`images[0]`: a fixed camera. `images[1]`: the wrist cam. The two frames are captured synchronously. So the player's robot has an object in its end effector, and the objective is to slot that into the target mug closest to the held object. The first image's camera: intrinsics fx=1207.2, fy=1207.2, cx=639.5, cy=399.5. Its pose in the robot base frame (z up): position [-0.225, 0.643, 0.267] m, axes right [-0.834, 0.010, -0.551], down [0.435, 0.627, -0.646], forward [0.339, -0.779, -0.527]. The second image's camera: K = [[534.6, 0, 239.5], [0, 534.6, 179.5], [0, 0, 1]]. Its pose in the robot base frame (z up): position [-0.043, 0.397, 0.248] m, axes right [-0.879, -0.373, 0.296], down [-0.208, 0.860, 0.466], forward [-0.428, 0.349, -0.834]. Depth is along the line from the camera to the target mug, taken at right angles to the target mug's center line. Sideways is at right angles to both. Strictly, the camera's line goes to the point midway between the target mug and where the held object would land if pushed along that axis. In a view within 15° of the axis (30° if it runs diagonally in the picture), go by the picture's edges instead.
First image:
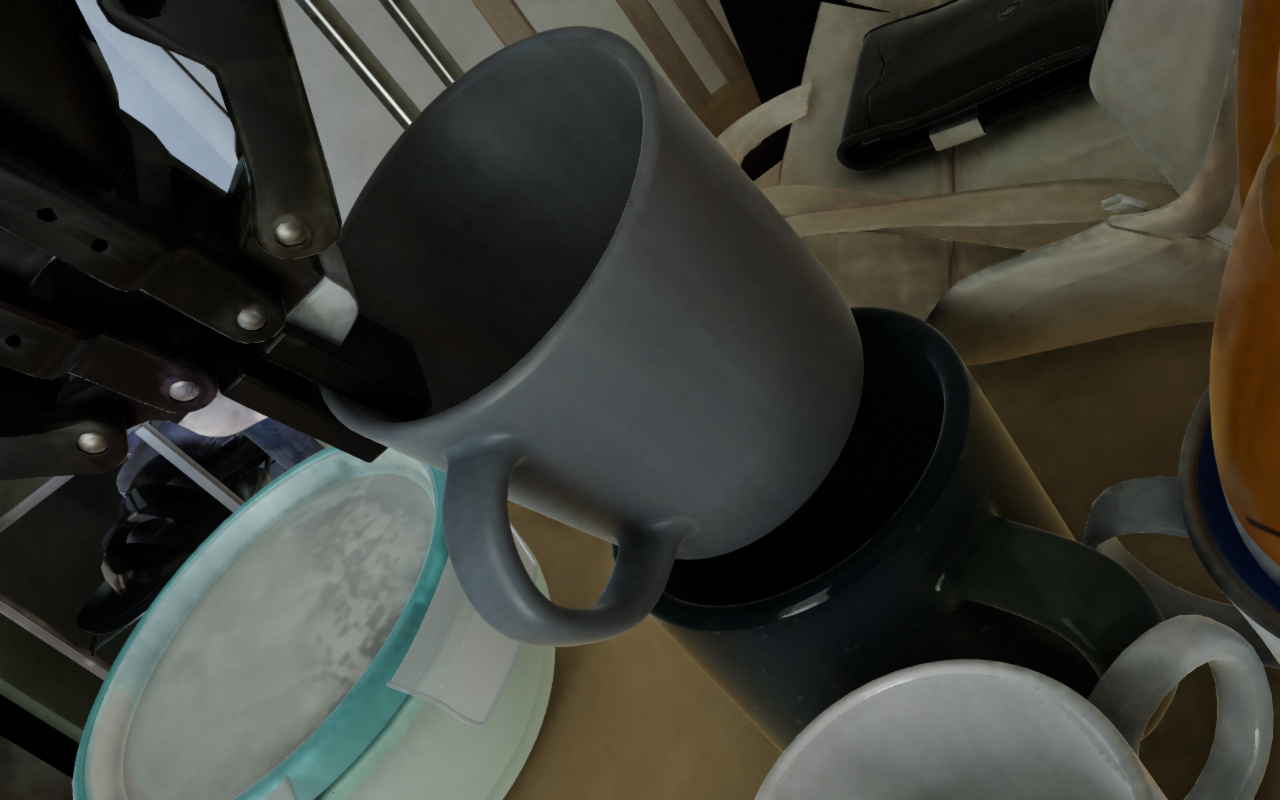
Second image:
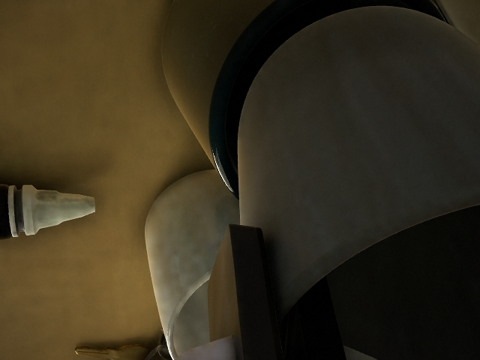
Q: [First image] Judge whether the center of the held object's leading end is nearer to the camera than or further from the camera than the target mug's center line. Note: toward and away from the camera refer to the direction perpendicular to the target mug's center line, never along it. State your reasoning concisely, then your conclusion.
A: The first image: leading end at (722, 408), target mug at (773, 450)
The second image: leading end at (356, 118), target mug at (342, 116)
Let g be the gap along the axis, d the offset away from the first image's camera, and s the offset to the right in the first image
s ≈ -3.2 mm
In the first image it looks 15.1 mm out along the axis: 0.79 g + 0.61 d = 15.1
In the second image it looks 4.0 mm out along the axis: 0.58 g - 0.49 d + 0.65 s = 4.0
Solving: g = 15.0 mm, d = 5.3 mm
Answer: further
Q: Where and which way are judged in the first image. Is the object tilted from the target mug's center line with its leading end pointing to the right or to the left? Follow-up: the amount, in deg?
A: 10 deg right
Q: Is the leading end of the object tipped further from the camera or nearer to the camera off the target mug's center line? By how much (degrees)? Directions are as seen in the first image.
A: 12 deg further
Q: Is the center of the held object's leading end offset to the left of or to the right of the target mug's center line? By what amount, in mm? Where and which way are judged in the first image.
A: 3.2 mm left
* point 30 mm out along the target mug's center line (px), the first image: (707, 366)
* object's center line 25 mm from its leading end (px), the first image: (657, 360)
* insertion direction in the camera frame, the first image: [0.55, 0.65, 0.53]
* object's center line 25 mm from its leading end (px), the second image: (380, 166)
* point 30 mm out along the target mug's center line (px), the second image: (387, 152)
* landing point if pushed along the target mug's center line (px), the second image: (336, 102)
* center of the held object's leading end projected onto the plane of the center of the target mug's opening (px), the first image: (754, 448)
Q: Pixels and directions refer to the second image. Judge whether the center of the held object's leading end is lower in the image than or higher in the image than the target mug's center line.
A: higher
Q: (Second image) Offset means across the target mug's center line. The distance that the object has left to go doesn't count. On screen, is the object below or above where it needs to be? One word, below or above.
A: above
